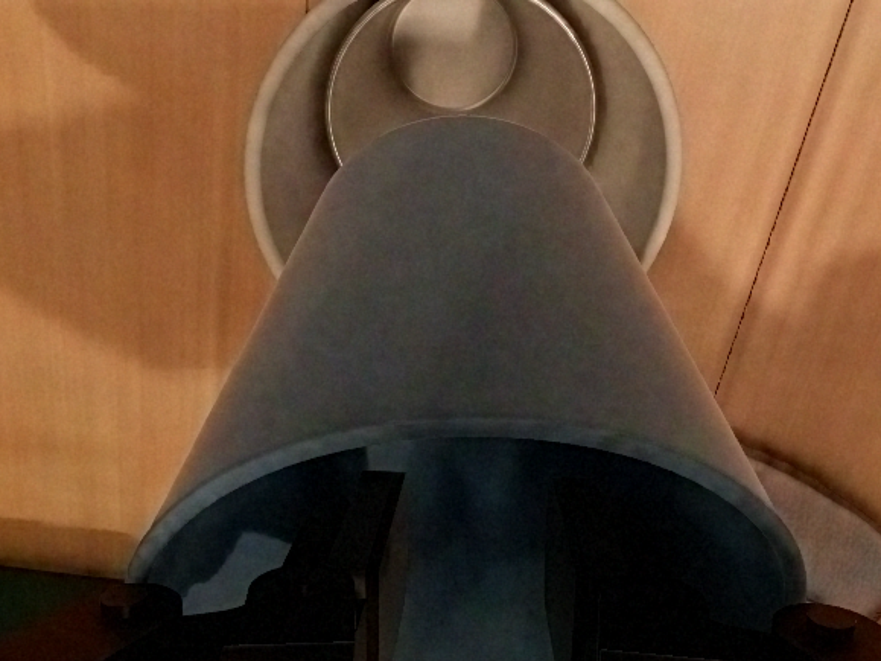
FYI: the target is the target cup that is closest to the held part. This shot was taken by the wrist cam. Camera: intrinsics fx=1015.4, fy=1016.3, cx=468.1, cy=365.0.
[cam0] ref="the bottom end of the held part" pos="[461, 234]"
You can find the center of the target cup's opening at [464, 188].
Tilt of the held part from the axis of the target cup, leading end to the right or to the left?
Right
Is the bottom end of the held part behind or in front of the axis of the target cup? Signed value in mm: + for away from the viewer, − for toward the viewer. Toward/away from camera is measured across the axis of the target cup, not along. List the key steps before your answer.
Leading end at [461, 234], target cup at [464, 188]
Gap along the axis ≈ 33.0 mm
Pushed straight in, it lands at [457, 166]
Its miss has a component of 22.9 px toward the viewer
Scale that way ≈ 4.56 px/mm
Offset = 22.9 / 4.56 = 5.0 mm
Final answer: -5.0
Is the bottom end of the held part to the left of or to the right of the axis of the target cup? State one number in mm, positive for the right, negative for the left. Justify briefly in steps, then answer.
Leading end at [461, 234], target cup at [464, 188]
Gap along the axis ≈ 33.0 mm
Pushed straight in, it lands at [457, 166]
Its miss has a component of 5.8 px to the left
Scale that way ≈ 4.83 px/mm
Offset = 5.8 / 4.83 = 1.2 mm
Final answer: -1.2
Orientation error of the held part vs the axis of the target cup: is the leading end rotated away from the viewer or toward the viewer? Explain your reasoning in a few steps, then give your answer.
If it were straight, the held part would be seen about 25° from end-on
It's seen about 39° from end-on
Its back end leans 39 - 25 = 14° away from the viewer, so its leading end points toward the viewer
Final answer: Toward
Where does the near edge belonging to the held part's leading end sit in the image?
[451, 109]
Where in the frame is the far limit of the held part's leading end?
[469, 336]
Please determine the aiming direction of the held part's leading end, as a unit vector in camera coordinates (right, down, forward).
[-0.01, -0.72, 0.69]
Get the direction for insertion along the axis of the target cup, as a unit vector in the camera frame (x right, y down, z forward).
[-0.03, -0.54, 0.84]
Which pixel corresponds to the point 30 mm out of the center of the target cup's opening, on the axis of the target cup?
[469, 252]
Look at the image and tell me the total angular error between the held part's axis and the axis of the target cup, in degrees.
14°
